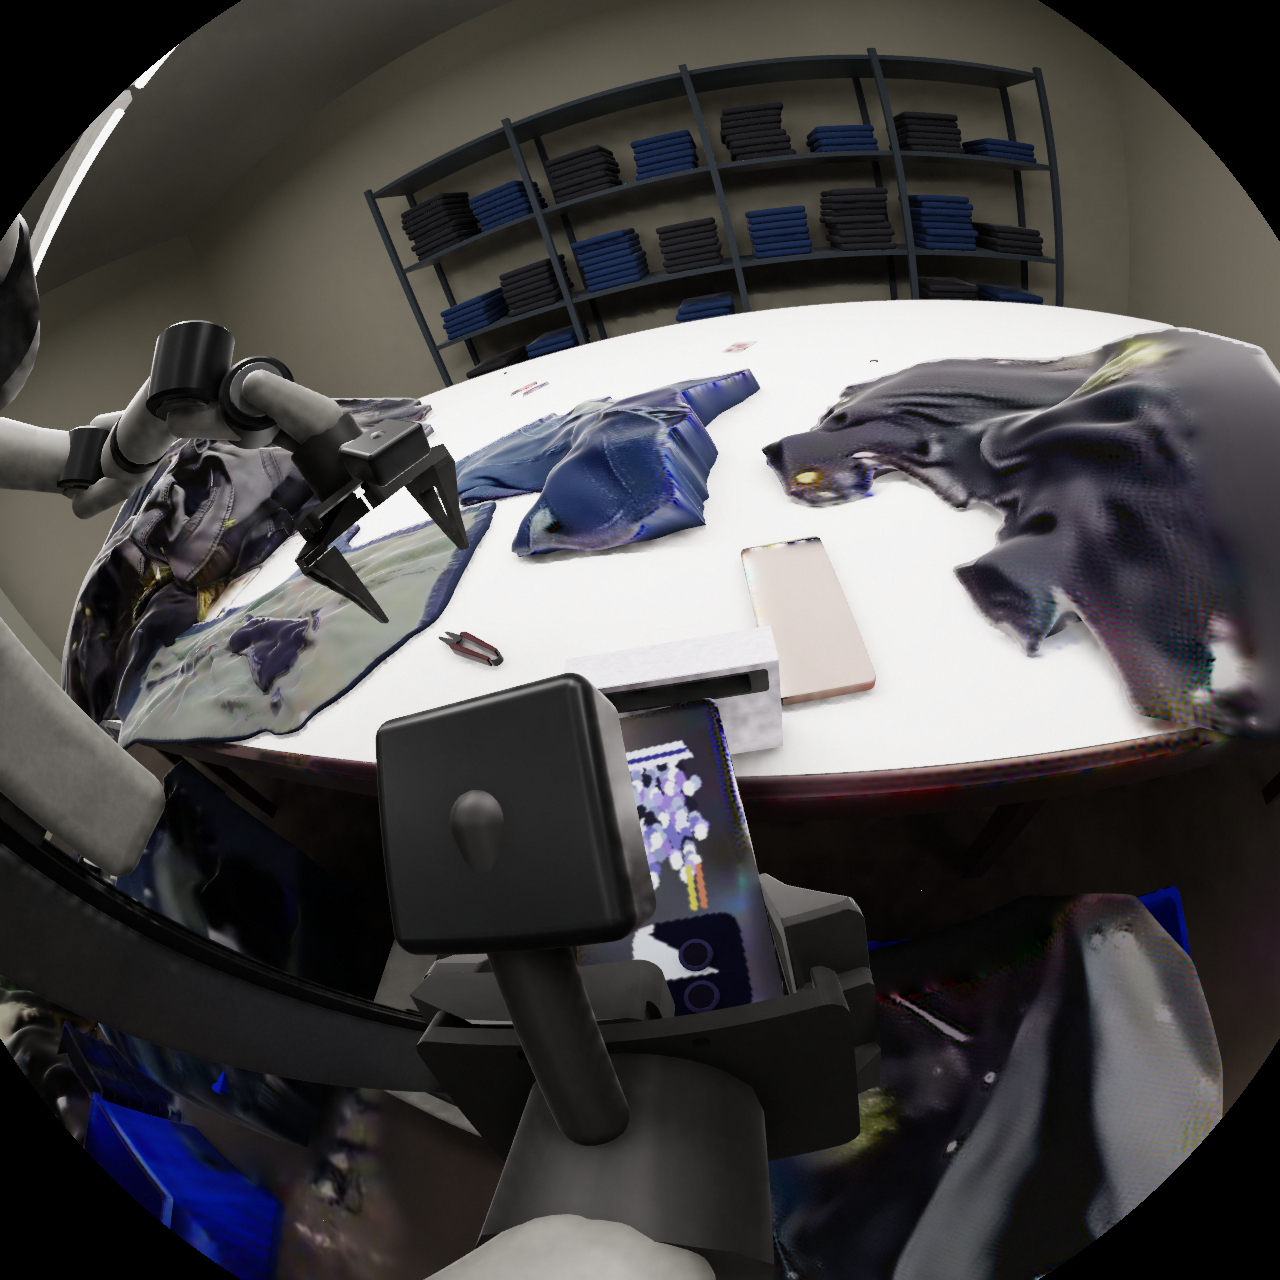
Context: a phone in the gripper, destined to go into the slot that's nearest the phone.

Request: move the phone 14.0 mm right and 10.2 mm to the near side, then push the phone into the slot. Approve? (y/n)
No. Tilt the phone's rear end 5.5° left and 4.2° to the far side, pivoting on its leading end. Then make that move, and guide it straight in.
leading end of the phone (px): (644, 717)
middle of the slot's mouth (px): (671, 695)
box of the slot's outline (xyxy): [590, 673, 751, 714]
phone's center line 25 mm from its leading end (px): (649, 755)
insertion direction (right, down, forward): [0.01, -0.71, 0.71]
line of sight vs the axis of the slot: 51.0°
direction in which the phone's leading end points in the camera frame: [-0.08, -0.65, 0.76]
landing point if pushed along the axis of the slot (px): (644, 707)
